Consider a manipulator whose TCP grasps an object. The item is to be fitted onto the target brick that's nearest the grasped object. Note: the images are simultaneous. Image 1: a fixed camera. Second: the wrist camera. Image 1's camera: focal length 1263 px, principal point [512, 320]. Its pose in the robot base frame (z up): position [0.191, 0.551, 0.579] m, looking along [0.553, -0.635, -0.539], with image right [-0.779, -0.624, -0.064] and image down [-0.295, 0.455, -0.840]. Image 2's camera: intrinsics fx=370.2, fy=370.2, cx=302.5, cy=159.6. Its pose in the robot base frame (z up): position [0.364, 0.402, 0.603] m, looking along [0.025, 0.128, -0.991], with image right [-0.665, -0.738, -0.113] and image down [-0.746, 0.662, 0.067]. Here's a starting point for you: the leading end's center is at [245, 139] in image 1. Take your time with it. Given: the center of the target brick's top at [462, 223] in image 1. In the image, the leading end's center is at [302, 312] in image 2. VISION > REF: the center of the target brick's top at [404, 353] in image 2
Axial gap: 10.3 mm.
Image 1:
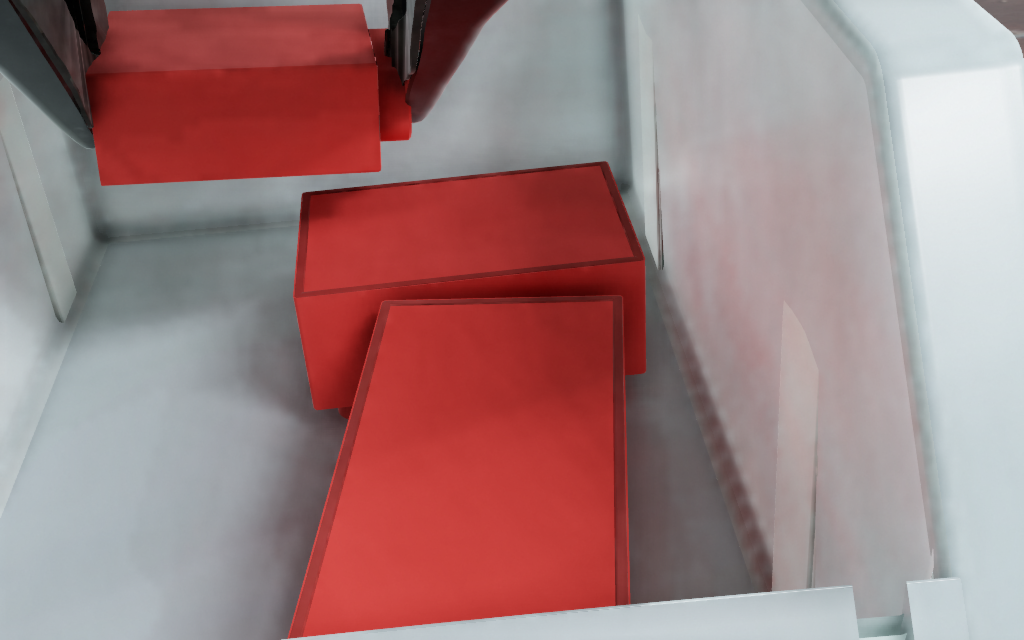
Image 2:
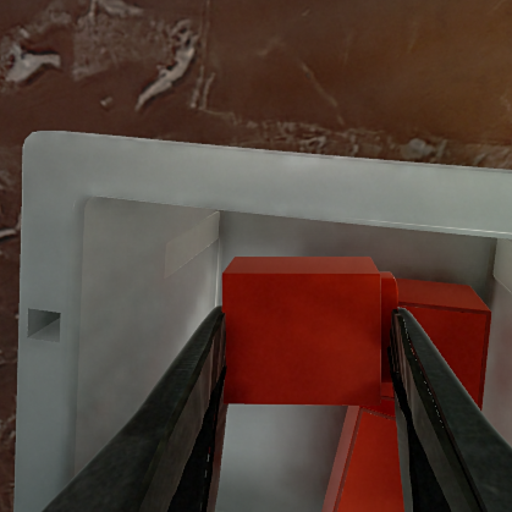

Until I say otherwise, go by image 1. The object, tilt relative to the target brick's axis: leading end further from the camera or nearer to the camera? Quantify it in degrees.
nearer, 3.1°
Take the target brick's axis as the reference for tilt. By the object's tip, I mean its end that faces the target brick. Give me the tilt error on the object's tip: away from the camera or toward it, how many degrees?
Toward the camera, 3.1°
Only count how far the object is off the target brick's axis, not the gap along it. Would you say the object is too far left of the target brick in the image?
Yes
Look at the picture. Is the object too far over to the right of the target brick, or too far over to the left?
left
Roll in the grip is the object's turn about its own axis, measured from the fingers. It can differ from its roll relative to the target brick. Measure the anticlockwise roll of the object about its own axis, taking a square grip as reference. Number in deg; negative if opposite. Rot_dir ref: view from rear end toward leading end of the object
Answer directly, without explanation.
-0.7
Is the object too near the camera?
No
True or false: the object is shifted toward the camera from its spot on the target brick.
False
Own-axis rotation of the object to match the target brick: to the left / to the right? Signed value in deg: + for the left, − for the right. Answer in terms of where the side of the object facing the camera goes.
3.8
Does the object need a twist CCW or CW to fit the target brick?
It needs a 3.8° twist CW.
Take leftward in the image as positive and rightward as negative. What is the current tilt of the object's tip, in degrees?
5.0°
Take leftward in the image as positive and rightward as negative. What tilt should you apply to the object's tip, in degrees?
-5.0°
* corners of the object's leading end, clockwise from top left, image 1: [123, 110], [366, 99], [381, 173], [100, 187]
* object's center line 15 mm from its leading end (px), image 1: [235, 41]
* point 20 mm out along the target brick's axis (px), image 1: [450, 94]
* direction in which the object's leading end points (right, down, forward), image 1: [-0.01, 0.88, 0.48]
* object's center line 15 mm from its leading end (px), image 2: [301, 338]
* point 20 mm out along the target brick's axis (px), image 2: [417, 399]
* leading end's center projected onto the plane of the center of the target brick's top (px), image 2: [306, 296]
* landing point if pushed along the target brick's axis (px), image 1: [257, 200]
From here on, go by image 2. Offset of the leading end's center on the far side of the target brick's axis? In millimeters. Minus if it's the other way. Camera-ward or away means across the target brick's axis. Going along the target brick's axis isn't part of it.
-17.9
